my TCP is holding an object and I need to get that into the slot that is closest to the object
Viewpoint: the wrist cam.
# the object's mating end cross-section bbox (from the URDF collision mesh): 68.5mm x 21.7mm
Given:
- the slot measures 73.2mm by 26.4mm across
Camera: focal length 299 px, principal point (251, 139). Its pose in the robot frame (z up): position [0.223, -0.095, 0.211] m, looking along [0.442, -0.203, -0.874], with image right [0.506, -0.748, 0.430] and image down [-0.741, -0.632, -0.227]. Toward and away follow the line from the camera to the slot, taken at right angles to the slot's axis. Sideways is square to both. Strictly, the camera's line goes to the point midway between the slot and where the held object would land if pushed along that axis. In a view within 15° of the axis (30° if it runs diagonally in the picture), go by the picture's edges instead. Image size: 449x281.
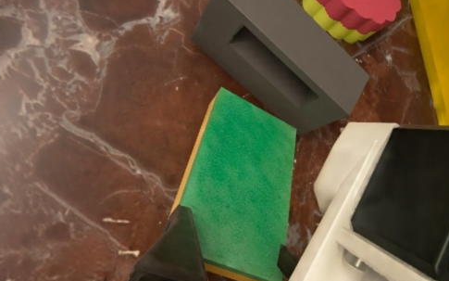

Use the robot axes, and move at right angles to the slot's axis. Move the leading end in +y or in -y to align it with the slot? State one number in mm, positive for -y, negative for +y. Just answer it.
-14.1

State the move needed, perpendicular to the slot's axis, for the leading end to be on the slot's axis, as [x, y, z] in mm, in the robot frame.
[0.0, 14.1, 30.7]

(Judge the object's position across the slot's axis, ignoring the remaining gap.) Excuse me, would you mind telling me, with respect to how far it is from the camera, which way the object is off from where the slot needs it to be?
Too far from the camera

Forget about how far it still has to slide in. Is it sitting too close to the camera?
No

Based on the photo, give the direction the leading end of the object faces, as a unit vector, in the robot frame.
[0.92, 0.24, -0.30]

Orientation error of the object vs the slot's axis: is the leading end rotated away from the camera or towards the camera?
Away
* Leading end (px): (253, 116)
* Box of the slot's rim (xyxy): [226, 22, 320, 108]
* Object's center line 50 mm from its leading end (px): (242, 168)
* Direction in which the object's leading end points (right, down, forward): [0.16, -0.77, 0.62]
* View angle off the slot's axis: 51 degrees
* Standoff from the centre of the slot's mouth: 21.2 mm
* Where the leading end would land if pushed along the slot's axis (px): (266, 97)
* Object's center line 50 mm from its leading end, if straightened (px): (218, 165)
